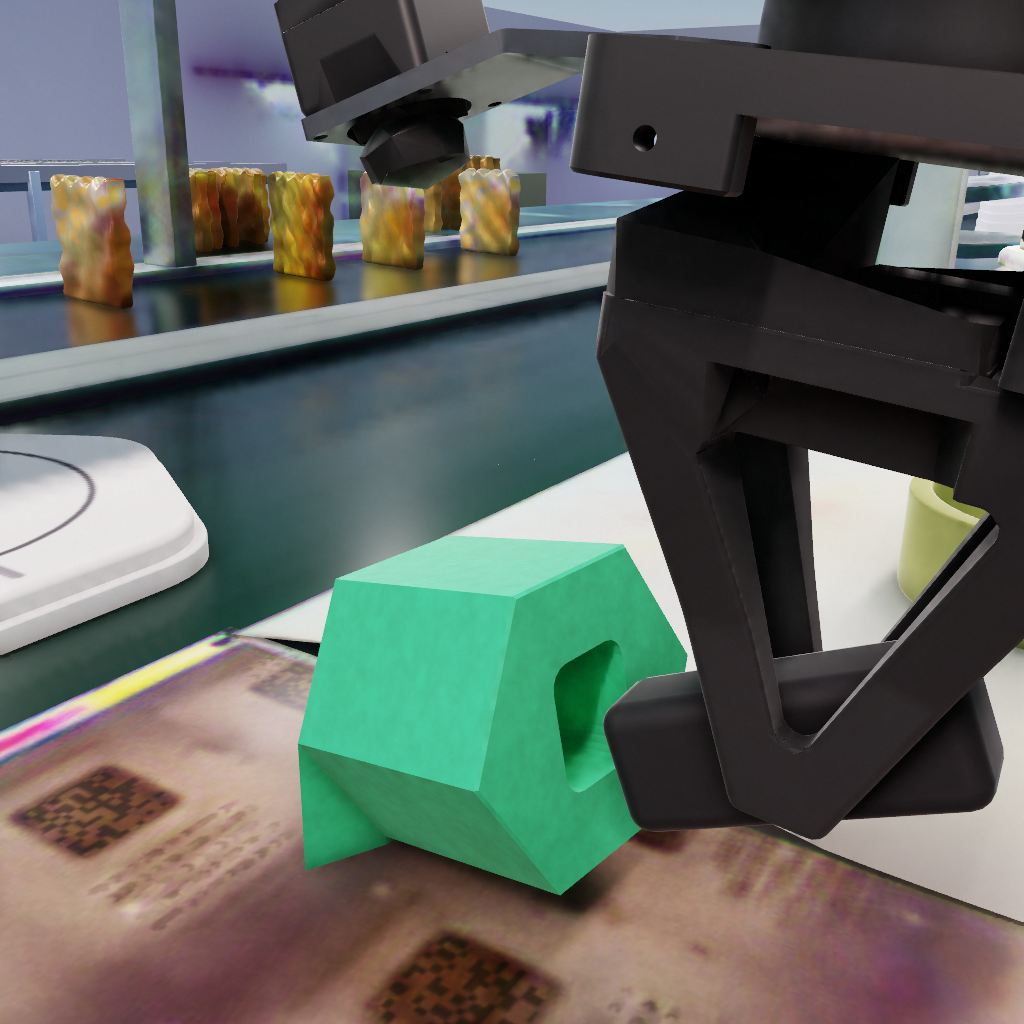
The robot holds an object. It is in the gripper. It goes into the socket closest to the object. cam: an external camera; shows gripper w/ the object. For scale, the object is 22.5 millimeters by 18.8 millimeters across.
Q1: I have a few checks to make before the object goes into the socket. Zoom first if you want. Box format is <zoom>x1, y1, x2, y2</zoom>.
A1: <zoom>410, 424, 1010, 1024</zoom>
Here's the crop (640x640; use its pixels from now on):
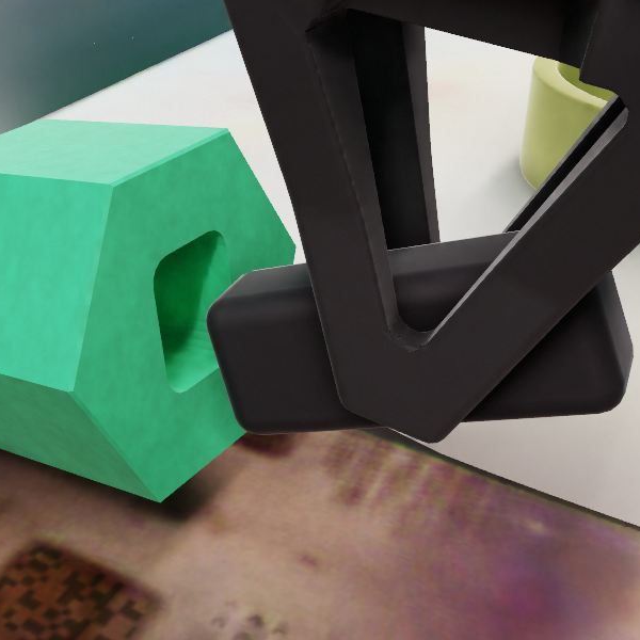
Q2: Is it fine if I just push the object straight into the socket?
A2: No. Swing the object's back end 16° down in the image and 6° closer to the camera, pivoting on its leading end. Move the object 5.4 mm up in the image and 2.2 mm closer to the camera. Then slide it straight in.
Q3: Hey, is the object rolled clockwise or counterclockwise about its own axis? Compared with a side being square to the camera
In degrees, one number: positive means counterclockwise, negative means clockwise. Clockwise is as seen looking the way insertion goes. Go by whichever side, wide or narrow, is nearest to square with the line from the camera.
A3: 21
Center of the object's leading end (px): (235, 352)
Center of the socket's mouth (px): (197, 310)
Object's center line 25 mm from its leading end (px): (384, 336)
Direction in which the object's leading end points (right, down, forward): [-0.82, 0.21, 0.53]
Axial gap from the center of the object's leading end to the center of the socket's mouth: 7.3 mm
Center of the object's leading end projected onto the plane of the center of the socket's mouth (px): (199, 345)
